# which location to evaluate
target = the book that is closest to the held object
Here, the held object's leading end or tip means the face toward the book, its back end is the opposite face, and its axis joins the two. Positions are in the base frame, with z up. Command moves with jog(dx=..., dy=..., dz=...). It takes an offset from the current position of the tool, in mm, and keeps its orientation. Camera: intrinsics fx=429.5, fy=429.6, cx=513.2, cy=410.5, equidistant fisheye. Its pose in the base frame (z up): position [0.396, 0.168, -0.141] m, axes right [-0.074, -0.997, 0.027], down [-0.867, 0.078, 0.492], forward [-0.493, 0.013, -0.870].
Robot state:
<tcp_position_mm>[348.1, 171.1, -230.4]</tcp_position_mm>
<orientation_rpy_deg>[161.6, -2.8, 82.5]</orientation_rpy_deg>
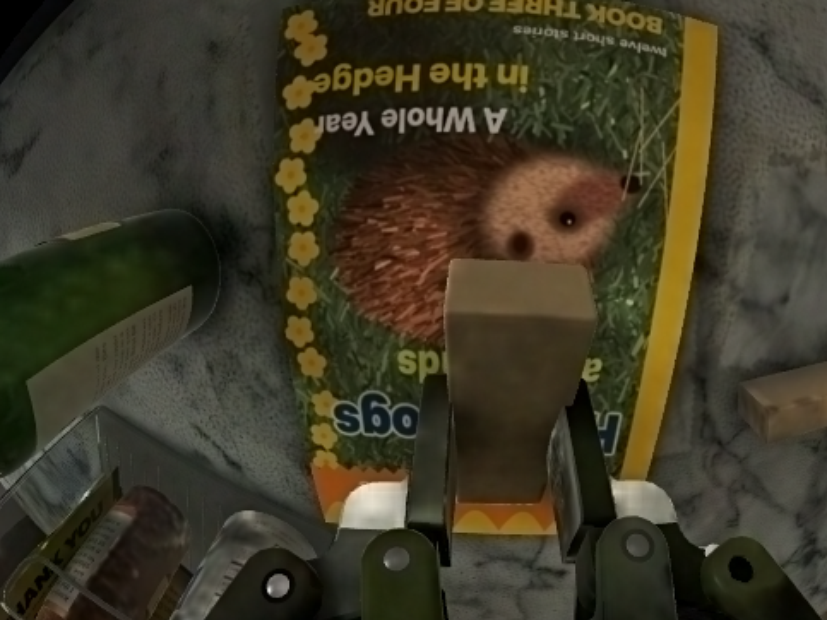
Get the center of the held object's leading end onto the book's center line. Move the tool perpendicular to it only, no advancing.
jog(dx=14.5, dy=5.3, dz=0.0)
